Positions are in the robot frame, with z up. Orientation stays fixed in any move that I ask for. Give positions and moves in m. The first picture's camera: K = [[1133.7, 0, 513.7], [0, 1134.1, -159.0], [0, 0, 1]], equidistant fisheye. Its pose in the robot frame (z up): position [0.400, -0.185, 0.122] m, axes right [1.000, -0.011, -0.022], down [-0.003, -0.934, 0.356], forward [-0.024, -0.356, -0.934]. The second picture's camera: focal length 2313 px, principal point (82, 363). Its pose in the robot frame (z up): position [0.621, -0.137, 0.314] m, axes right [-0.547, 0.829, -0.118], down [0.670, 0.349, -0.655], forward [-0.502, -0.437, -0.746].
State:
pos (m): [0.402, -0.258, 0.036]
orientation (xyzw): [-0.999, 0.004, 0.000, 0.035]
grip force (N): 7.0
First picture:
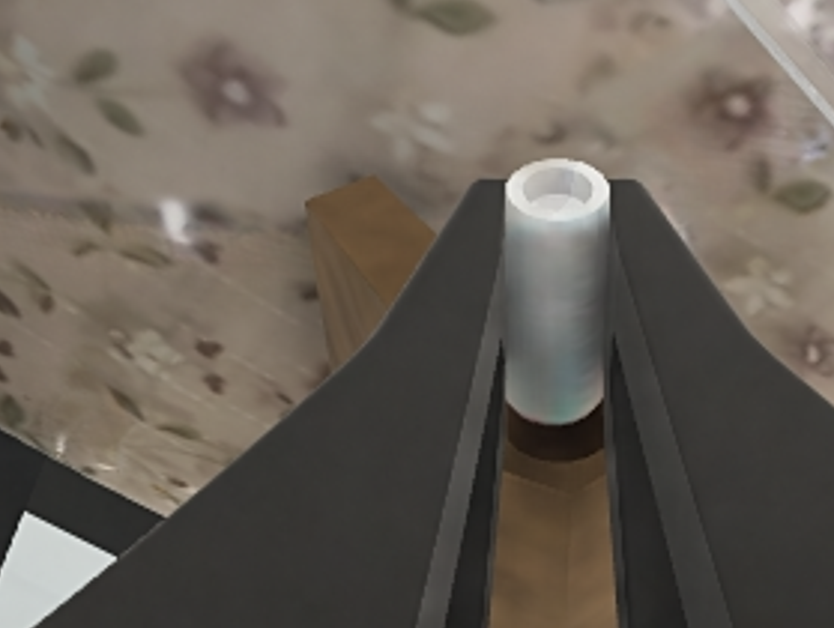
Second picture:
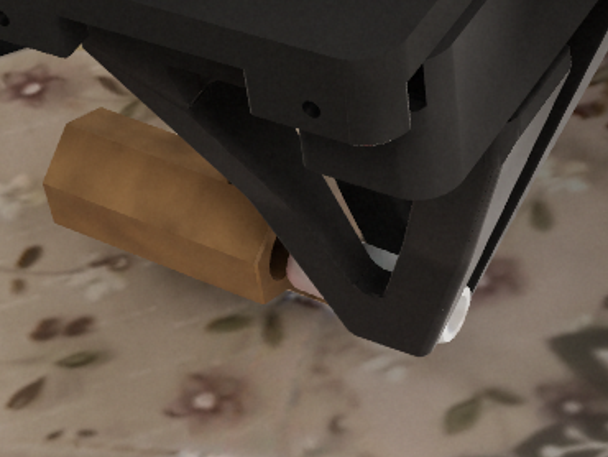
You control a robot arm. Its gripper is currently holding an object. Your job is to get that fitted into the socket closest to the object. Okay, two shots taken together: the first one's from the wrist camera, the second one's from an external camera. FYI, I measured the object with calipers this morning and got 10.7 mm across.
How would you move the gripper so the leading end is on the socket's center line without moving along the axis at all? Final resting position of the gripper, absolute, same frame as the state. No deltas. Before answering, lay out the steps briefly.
Now at [0.402, -0.258, 0.036]
Move by [0.001, 0.000, 0.002]
x: 0.402 + 0.001 = 0.403
y: -0.258 + 0.000 = -0.258
z: 0.036 + 0.002 = 0.038
Final answer: [0.403, -0.258, 0.038]
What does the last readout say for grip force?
7.0 N
